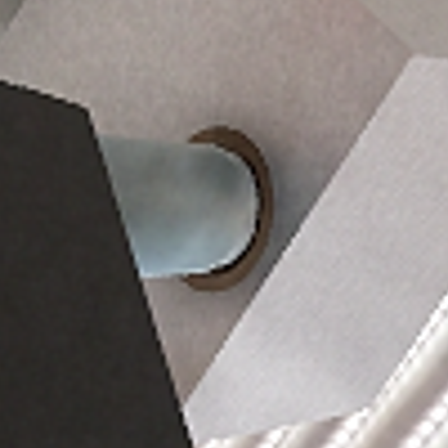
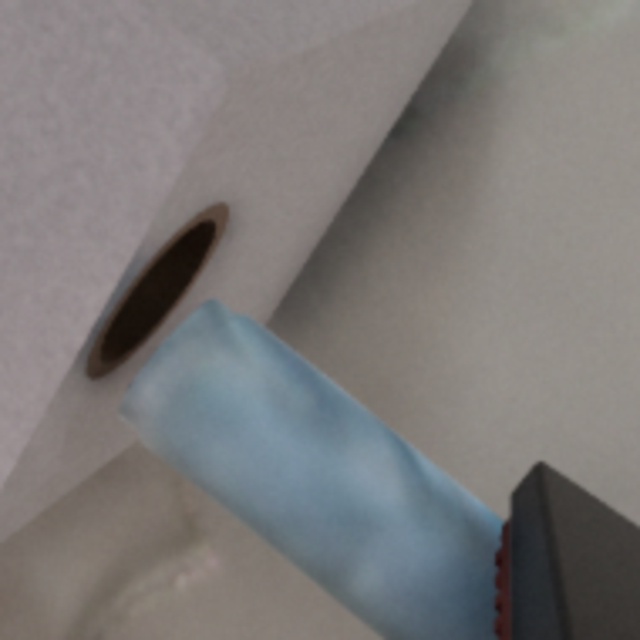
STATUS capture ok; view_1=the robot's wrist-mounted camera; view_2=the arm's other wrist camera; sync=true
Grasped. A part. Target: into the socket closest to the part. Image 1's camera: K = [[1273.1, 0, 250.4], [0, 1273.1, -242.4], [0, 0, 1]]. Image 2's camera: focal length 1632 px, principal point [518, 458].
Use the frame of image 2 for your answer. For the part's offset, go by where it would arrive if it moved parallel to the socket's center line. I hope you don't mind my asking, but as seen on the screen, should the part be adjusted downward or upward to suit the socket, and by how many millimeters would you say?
Upward, 4.2 mm

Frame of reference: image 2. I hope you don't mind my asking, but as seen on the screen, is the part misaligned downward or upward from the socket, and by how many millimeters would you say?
Downward, 4.2 mm

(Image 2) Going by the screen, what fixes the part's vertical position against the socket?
Bring it higher

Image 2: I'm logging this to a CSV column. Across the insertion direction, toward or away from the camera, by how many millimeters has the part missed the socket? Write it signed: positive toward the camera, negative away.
1.0

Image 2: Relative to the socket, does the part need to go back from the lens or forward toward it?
Back from the lens, 1.0 mm.

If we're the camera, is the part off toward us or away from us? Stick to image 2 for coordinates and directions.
toward us
